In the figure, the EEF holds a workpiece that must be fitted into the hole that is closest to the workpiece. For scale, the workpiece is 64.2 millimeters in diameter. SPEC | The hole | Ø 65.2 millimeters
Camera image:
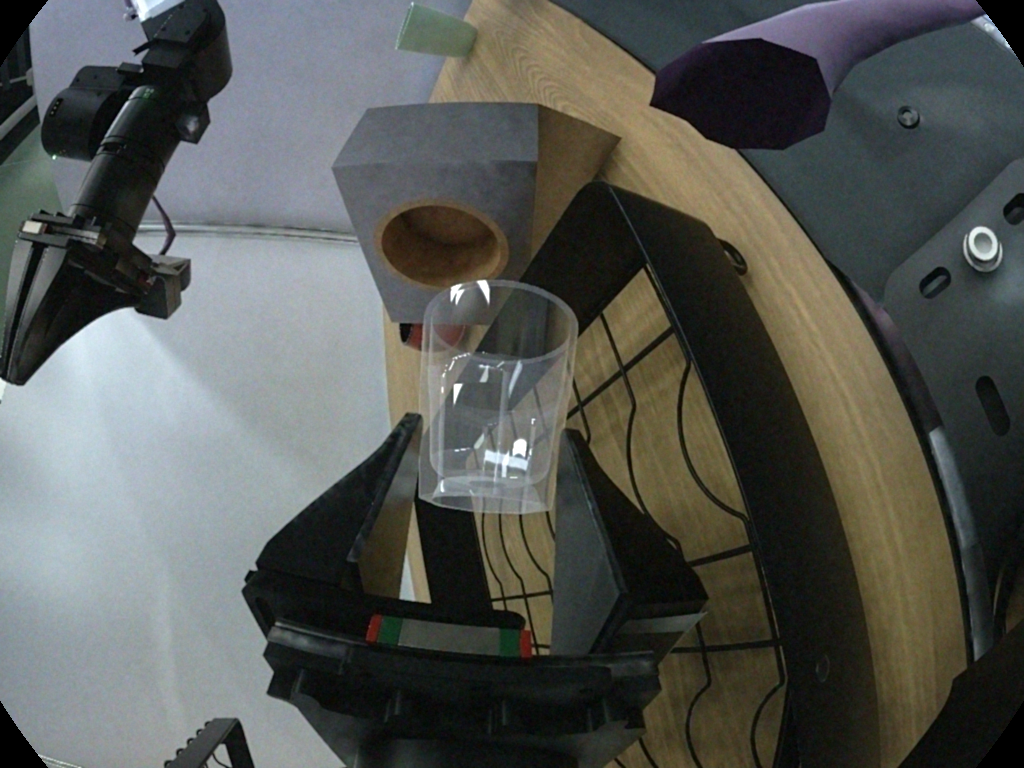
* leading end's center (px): [500, 328]
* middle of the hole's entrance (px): [440, 250]
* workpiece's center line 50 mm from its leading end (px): [490, 444]
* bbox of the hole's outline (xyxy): [381, 205, 500, 287]
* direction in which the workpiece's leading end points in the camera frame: [0.06, -0.91, 0.41]
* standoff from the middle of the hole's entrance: 59.8 mm
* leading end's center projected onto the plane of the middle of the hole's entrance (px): [508, 228]
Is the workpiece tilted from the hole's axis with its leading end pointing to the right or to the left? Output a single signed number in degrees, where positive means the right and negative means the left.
1
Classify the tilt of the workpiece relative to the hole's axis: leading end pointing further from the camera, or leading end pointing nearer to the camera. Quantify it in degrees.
nearer, 1 deg
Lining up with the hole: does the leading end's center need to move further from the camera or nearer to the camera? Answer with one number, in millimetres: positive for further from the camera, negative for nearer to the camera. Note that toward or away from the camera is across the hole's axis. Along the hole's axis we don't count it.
23.4
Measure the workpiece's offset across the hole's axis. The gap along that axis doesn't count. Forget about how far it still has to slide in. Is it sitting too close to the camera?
Yes
